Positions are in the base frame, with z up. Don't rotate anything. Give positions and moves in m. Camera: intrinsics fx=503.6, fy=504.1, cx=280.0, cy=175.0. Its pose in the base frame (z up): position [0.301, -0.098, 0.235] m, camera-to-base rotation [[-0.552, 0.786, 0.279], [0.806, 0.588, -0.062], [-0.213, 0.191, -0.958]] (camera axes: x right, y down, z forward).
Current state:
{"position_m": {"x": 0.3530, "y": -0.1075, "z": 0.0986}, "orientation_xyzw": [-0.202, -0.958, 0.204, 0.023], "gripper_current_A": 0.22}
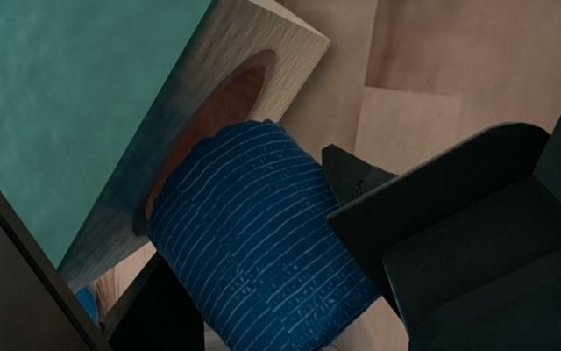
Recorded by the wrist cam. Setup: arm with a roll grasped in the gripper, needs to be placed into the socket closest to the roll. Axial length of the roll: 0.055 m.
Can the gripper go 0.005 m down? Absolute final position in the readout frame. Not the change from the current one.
{"x": 0.3530, "y": -0.1075, "z": 0.0936}
